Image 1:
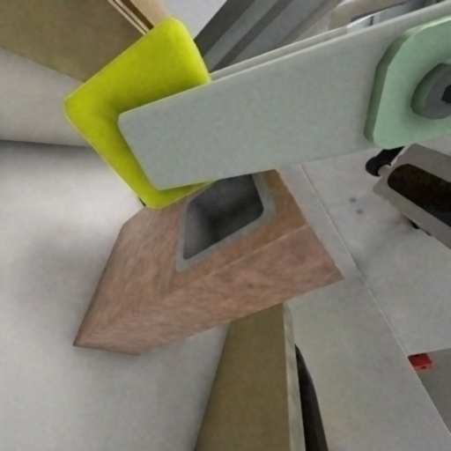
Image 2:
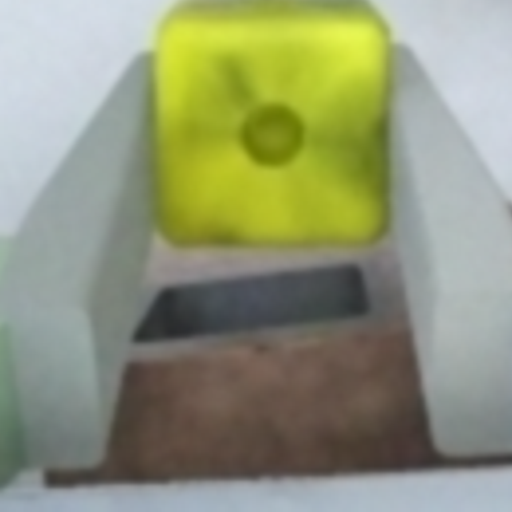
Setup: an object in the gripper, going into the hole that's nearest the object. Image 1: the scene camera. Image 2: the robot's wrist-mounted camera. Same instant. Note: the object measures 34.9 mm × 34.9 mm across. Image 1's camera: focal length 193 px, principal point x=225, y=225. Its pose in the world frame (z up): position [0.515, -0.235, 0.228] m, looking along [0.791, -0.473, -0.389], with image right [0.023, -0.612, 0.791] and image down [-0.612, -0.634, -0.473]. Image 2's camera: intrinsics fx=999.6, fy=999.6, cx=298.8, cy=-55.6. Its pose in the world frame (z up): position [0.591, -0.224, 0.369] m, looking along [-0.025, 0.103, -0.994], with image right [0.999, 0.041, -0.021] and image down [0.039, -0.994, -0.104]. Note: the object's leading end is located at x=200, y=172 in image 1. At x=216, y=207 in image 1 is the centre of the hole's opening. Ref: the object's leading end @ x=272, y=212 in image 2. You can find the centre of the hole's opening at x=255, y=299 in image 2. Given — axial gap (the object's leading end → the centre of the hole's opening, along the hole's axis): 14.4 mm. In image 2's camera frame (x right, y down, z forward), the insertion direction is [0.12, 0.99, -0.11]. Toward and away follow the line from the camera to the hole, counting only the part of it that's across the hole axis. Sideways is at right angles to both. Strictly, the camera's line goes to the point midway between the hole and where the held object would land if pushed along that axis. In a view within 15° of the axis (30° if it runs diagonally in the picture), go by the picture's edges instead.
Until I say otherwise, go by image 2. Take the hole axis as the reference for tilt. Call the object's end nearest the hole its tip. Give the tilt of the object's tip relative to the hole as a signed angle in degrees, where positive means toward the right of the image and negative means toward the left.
-6°

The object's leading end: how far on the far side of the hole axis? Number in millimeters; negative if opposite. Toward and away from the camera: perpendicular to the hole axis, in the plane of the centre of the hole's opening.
-4.3

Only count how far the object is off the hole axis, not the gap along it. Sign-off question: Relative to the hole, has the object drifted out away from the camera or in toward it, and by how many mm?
In toward the camera, 4.3 mm

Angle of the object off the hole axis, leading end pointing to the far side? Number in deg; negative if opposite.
11

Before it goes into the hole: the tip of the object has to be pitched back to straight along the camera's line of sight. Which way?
Toward the lens

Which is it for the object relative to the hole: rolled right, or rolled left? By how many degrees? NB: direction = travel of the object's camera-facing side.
right, 2°
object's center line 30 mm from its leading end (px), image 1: x=145, y=84
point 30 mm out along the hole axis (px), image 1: x=157, y=152
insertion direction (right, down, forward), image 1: [0.61, 0.53, 0.59]
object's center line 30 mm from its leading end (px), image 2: x=272, y=31
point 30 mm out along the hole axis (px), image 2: x=235, y=118
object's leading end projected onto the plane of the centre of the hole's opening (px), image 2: x=282, y=302
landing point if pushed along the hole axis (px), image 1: x=223, y=195

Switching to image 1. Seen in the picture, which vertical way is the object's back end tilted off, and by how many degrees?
Up, 13°
